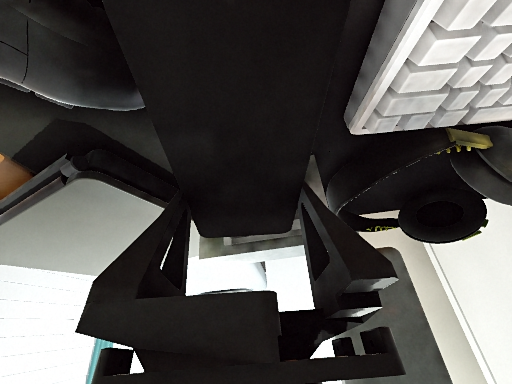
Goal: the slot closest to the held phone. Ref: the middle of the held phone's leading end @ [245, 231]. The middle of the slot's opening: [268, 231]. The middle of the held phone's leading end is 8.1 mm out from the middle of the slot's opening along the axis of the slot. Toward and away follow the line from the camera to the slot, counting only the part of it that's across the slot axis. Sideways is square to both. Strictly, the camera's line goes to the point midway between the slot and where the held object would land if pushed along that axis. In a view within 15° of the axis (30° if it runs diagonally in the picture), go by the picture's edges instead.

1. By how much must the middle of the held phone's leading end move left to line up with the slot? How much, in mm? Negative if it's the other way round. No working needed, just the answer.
-16.8

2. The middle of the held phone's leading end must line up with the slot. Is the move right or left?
Right

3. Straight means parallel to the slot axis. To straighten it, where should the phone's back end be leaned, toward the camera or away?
It should be leaned toward the camera.

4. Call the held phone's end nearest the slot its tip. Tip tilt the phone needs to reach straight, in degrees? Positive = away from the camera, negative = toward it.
+2°

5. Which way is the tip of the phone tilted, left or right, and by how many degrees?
Left, 14 degrees

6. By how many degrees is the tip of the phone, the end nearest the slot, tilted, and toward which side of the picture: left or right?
14° to the left

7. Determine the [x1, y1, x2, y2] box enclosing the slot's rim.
[223, 216, 316, 245]

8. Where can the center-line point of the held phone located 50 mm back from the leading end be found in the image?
[243, 197]

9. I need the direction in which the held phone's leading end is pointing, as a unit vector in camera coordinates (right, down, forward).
[0.00, 0.61, 0.79]

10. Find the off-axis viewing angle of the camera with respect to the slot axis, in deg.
21°

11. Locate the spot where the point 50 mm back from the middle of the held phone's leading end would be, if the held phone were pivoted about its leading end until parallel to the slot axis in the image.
[228, 206]

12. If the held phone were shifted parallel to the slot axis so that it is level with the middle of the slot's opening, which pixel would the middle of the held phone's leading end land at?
[247, 234]
